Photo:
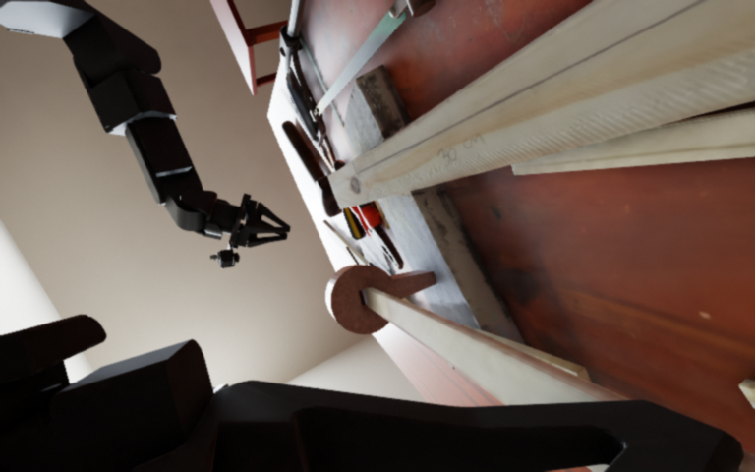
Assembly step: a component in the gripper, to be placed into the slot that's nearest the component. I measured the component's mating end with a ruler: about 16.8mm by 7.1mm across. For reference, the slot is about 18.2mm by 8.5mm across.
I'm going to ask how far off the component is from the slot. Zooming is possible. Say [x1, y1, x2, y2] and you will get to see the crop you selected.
[330, 250, 430, 350]
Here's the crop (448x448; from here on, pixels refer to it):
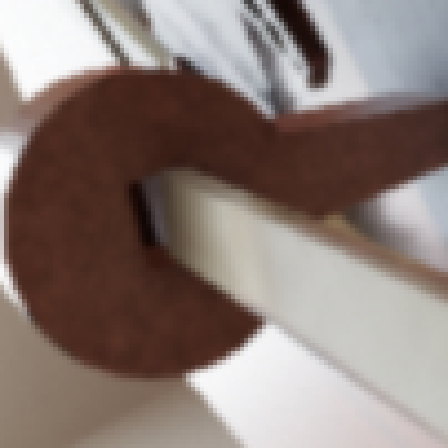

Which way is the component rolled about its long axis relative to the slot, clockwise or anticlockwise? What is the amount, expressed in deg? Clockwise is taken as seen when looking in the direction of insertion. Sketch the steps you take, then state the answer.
Across its leading end, its midline runs from x=174, y=169 to x=182, y=252
Matched to the slot, that would run from x=167, y=170 to x=189, y=250
So it's rolled about 10° clockwise
=> clockwise, 10 degrees

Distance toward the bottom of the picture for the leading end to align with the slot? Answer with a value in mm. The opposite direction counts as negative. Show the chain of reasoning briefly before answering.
Leading end at x=178, y=210, slot at x=158, y=222
Gap along the axis ≈ 0.0 mm
Pushed straight in, it lands at x=178, y=210
Its miss has a component of 11.2 px toward the top of the picture
Scale that way ≈ 5.13 px/mm
Offset = 11.2 / 5.13 = 2.2 mm
=> +2.2

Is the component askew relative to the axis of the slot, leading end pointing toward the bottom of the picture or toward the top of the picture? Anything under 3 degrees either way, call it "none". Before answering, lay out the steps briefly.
Leading end at x=178, y=210
50 mm back along its center line: x=238, y=245
If it were straight, that would be at x=248, y=239
The difference has a component of 5.4 px toward the bottom of the picture
At about 6.1 px/mm, that's 5.4 / 6.1 = 0.9 mm
Its rear end leans asin(0.9 / 50) = 1° that way, so its leading end points toward the top of the picture
=> none

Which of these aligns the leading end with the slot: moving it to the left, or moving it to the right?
left

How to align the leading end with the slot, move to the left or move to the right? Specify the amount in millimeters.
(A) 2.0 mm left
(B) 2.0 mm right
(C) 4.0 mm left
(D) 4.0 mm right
C

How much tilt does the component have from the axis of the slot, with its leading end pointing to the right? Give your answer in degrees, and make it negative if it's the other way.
+2

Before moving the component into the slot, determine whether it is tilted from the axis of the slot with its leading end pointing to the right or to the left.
right

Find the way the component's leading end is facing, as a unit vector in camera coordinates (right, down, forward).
[-0.22, 0.06, 0.97]

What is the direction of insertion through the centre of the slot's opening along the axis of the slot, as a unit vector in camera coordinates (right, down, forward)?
[-0.25, 0.07, 0.97]

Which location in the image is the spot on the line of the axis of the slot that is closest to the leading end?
x=158, y=222
